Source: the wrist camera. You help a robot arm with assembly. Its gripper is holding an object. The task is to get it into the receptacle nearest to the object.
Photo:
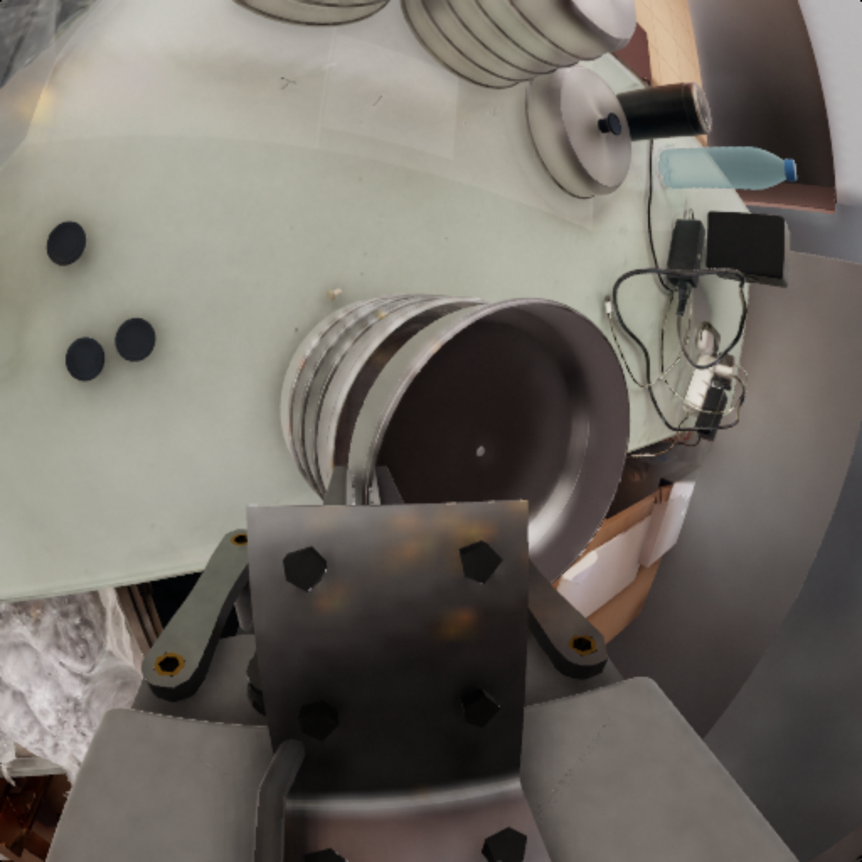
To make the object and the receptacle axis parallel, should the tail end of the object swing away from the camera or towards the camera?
Away
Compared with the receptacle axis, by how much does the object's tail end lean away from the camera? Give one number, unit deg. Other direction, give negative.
-7
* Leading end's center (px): (479, 450)
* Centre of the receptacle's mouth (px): (460, 439)
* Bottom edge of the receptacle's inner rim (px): (403, 558)
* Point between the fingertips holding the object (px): (361, 496)
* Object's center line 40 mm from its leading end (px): (529, 476)
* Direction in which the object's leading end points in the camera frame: [-0.49, -0.26, 0.84]
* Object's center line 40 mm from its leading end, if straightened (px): (536, 477)
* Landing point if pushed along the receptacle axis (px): (456, 440)
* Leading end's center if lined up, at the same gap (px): (482, 450)
